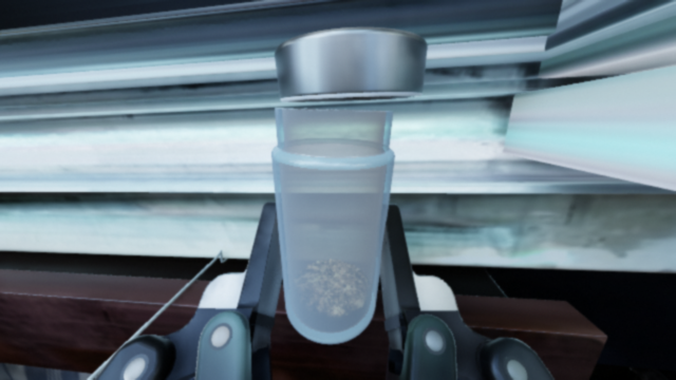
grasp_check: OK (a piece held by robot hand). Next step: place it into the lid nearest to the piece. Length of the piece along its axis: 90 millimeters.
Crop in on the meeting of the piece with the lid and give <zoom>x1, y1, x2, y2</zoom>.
<zoom>120, 0, 480, 360</zoom>
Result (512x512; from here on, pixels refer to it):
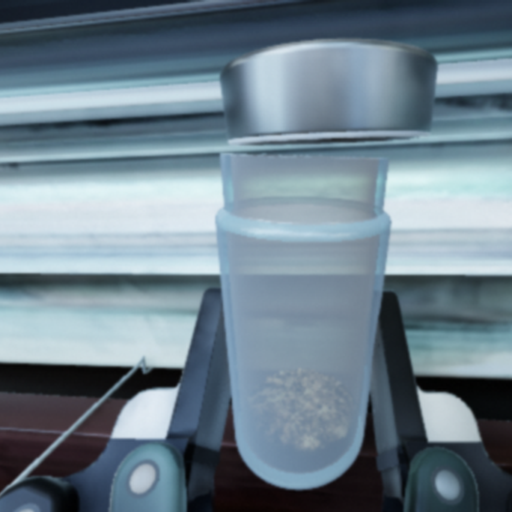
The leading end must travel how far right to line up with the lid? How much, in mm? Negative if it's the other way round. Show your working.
Leading end at (305, 155), lid at (327, 141)
Gap along the axis ≈ 2.9 mm
Pushed straight in, it lands at (304, 142)
Its miss has a component of 22.4 px left
Scale that way ≈ 4.34 px/mm
Offset = 22.4 / 4.34 = 5.2 mm
Answer: +5.2
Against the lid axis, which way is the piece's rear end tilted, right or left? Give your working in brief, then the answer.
Leading end at (305, 155)
50 mm back along its center line: (302, 336)
If it were straight, that would be at (312, 335)
The difference has a component of 10.2 px left
At about 3.37 px/mm, that's 10.2 / 3.37 = 3.0 mm
Its rear end leans asin(3.0 / 50) = 3° that way, so its leading end points right
Answer: left
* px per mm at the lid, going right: 4.4
